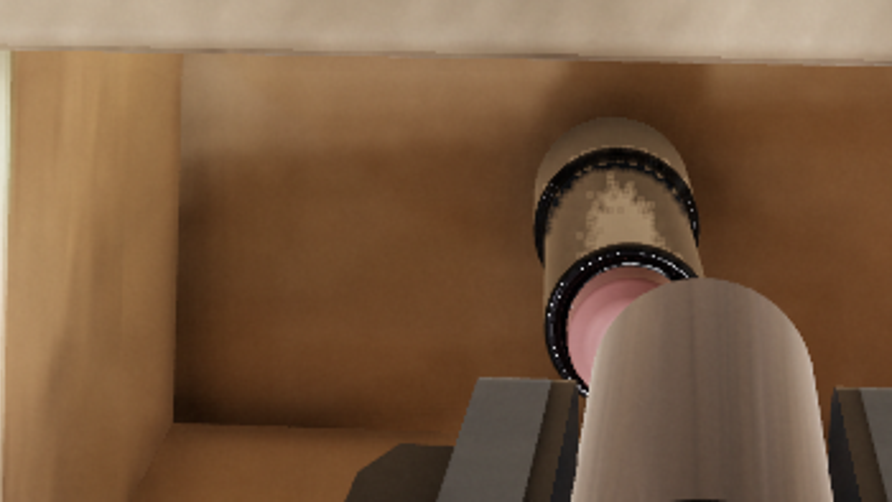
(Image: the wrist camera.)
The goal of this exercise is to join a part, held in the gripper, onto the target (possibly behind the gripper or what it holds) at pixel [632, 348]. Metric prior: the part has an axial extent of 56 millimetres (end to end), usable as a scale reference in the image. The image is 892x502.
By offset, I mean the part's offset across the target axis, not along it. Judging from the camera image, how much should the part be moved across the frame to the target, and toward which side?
5.4 mm toward the left
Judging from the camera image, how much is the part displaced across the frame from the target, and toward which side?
5.4 mm toward the right
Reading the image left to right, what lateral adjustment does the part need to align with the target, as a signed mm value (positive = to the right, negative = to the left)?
-5.4 mm
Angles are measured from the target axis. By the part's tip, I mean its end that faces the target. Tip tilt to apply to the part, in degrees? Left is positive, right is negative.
+3°
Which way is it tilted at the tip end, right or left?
right
